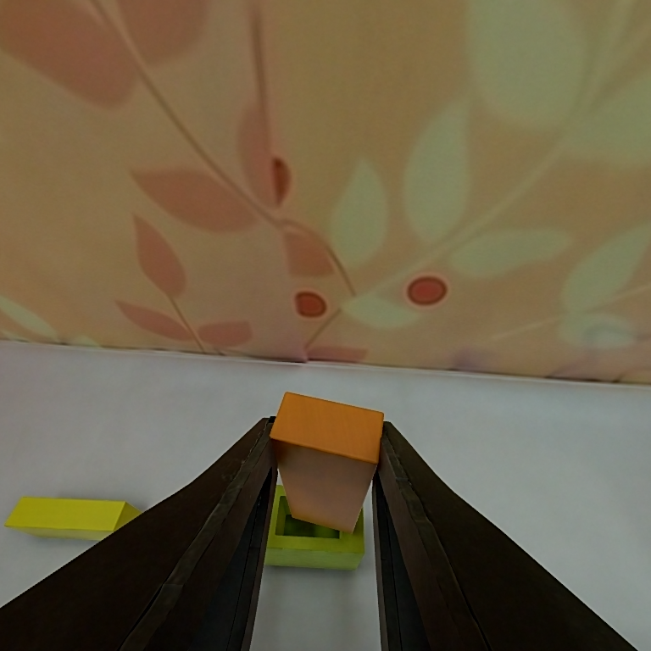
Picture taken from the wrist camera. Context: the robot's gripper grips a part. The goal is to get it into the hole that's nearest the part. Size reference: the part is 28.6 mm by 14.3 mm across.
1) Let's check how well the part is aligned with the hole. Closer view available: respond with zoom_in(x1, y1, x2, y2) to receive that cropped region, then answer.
zoom_in(250, 400, 430, 580)
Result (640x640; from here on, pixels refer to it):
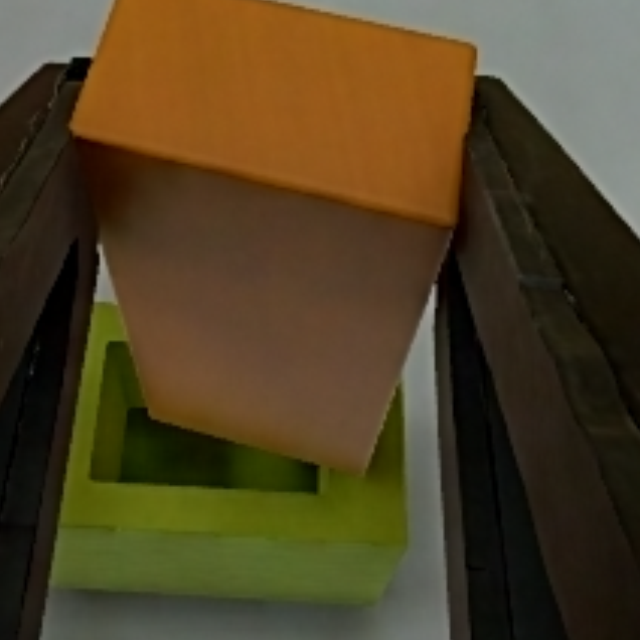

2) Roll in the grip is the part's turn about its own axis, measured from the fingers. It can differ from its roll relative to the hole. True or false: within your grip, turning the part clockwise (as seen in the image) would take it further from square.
True

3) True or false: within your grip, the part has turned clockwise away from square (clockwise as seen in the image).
True

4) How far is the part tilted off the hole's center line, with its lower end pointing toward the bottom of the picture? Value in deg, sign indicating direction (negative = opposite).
-1

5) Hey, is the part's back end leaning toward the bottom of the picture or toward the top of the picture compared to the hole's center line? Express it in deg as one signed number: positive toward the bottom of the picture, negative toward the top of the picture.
+1

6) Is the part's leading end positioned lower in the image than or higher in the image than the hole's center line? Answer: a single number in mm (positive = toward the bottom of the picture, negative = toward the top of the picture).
-3

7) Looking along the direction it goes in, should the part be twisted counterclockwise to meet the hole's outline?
Yes.

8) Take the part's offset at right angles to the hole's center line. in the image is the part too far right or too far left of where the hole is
too far right

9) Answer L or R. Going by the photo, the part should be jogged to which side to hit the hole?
L

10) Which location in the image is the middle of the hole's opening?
[213, 414]

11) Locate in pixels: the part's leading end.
[267, 387]

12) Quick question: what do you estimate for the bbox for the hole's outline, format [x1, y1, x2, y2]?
[87, 340, 329, 494]

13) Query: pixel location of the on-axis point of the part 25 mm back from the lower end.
[269, 332]

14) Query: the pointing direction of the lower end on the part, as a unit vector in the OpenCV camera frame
[-0.01, 0.68, 0.73]

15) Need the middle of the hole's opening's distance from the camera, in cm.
17.5 cm

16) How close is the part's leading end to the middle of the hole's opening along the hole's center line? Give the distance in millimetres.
Unclear from nearly end-on: about 0 to 12 mm. A look from the side would settle it.

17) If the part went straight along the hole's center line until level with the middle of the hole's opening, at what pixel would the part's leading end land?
[267, 392]
